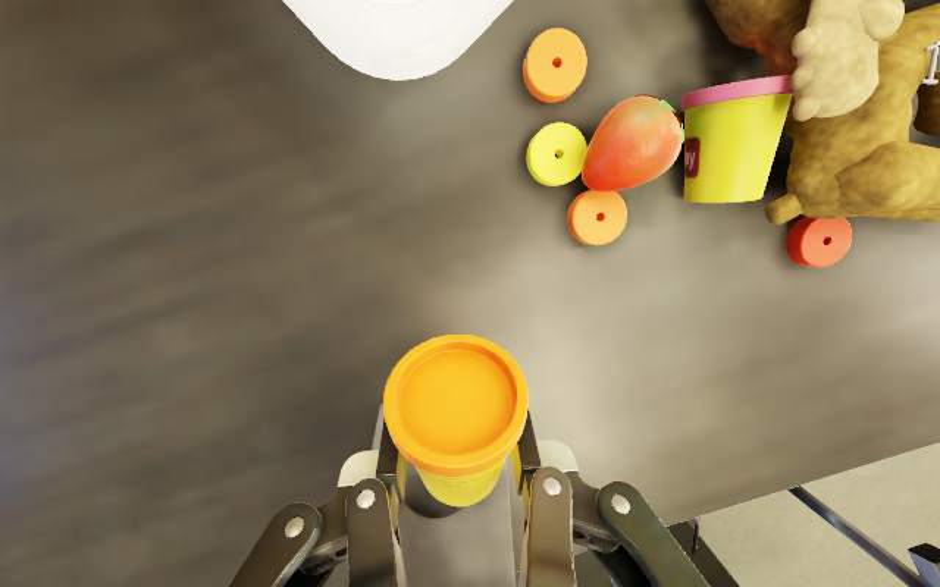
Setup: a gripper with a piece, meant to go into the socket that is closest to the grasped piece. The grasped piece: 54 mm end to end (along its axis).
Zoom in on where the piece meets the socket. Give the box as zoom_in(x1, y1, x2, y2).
zoom_in(310, 327, 570, 587)
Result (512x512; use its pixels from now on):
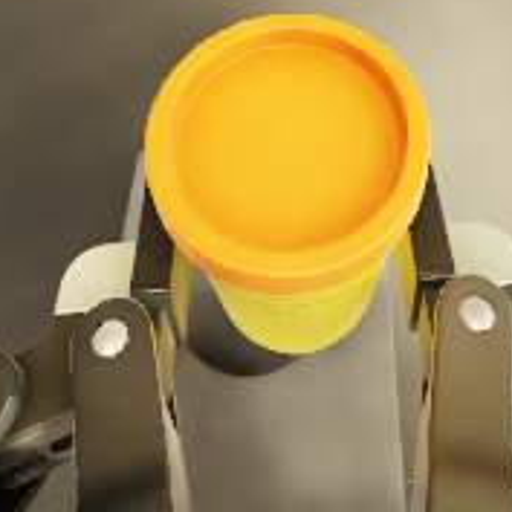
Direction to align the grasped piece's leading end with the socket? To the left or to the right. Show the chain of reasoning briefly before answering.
Leading end at [296, 259], socket at [252, 273]
Gap along the axis ≈ 18.8 mm
Pushed straight in, it lands at [297, 285]
Its miss has a component of 43.9 px to the right
Scale that way ≈ 4.07 px/mm
Offset = 43.9 / 4.07 = 10.8 mm
Answer: Left
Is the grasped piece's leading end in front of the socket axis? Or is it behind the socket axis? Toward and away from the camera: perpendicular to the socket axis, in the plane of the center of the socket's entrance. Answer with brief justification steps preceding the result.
Leading end at [296, 259], socket at [252, 273]
Gap along the axis ≈ 18.8 mm
Pushed straight in, it lands at [297, 285]
Its miss has a component of 19.8 px toward the viewer
Scale that way ≈ 4.32 px/mm
Offset = 19.8 / 4.32 = 4.6 mm
Answer: In front
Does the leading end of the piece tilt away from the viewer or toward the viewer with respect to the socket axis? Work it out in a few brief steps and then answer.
Leading end at [296, 259]
50 mm back along its center line: [288, 135]
If it were straight, that would be at [292, 157]
The difference has a component of 22.7 px away from the viewer
At about 5.34 px/mm, that's 22.7 / 5.34 = 4.3 mm
Its tail end leans asin(4.3 / 50) = 5° that way, so its leading end points toward the viewer
Answer: Toward
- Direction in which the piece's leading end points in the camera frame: [0.01, 0.76, 0.65]
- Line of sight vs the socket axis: 18 degrees
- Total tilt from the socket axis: 5 degrees
